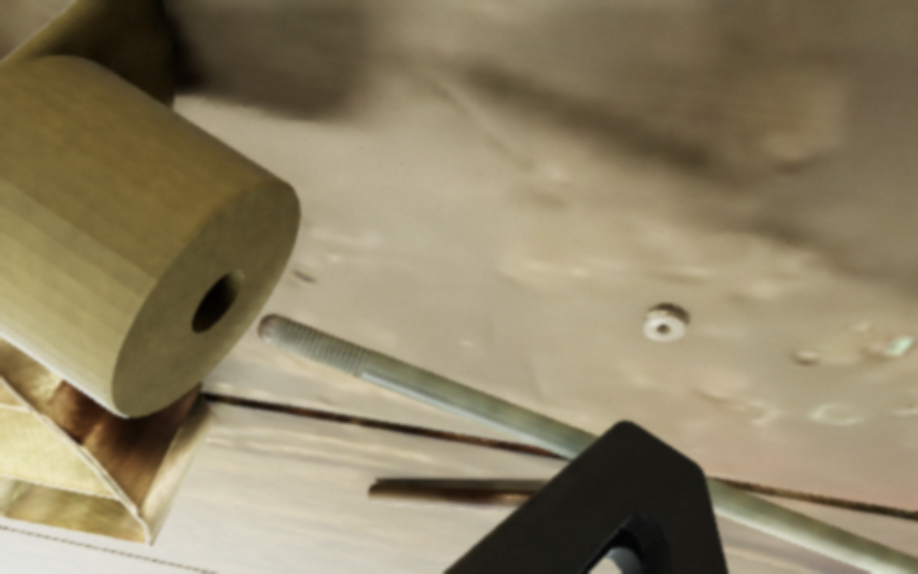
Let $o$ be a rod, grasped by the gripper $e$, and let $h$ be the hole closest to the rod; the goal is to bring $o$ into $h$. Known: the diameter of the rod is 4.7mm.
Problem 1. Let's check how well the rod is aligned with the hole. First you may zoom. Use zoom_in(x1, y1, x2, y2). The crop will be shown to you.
zoom_in(120, 230, 340, 450)
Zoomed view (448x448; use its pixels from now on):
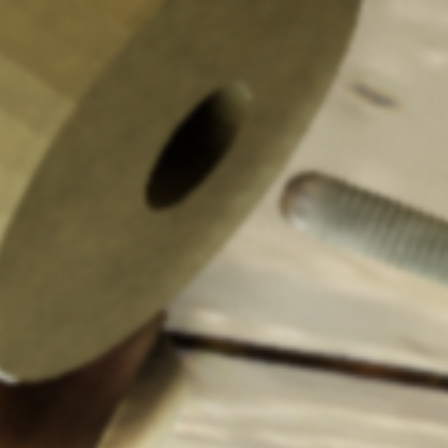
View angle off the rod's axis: 81.6 degrees
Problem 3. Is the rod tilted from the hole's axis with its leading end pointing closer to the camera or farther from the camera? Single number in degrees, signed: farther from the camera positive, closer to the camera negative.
-7.8
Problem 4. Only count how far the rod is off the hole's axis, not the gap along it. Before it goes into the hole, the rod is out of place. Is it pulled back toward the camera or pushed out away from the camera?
Pushed out
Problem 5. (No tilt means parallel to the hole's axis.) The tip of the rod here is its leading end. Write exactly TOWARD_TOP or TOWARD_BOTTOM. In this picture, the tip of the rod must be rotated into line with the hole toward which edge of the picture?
TOWARD_TOP
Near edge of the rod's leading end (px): (280, 188)
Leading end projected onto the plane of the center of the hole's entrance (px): (220, 150)
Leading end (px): (284, 192)
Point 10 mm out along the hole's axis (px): (321, 225)
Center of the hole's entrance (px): (199, 146)
